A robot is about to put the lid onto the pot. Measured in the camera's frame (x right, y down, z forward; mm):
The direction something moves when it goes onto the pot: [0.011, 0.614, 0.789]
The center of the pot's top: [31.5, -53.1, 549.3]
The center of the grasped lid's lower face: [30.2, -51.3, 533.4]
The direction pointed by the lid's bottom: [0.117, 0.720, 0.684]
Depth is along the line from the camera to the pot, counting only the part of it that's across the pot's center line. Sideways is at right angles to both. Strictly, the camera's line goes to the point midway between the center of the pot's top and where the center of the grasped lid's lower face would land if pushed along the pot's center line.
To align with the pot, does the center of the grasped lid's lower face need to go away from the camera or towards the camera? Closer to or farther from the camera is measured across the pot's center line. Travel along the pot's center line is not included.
away
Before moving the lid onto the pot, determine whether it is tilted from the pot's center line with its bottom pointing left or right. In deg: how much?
right, 7°
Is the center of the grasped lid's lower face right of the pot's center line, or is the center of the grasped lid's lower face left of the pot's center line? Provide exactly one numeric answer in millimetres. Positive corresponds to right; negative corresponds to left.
-0.4
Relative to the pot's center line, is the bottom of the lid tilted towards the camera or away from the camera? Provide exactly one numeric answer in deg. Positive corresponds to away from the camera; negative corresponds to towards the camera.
-8
